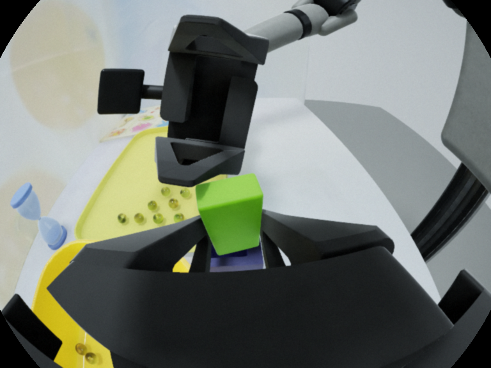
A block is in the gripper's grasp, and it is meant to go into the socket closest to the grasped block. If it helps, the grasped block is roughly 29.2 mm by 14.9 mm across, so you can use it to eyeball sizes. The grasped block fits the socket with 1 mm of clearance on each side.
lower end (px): (236, 242)
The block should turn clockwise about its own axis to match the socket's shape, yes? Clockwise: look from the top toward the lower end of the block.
yes
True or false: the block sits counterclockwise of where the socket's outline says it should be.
True.
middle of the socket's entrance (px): (226, 247)
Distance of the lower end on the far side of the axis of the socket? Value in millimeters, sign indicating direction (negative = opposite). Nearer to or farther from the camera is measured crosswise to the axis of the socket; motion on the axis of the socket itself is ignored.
-2.5
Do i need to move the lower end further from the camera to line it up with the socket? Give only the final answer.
yes
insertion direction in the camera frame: [0.02, 0.74, 0.67]
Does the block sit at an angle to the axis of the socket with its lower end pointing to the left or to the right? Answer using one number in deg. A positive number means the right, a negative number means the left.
1.6
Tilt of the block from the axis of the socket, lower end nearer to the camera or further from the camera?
further
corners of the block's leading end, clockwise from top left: (214, 237), (253, 228), (259, 246), (217, 256)
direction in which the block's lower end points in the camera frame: [0.02, 0.65, 0.76]
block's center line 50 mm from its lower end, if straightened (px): (230, 190)
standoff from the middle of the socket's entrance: 9.5 mm
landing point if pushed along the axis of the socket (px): (237, 248)
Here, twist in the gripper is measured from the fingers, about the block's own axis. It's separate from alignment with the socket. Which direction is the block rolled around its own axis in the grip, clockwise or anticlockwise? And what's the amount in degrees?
anticlockwise, 10.4°
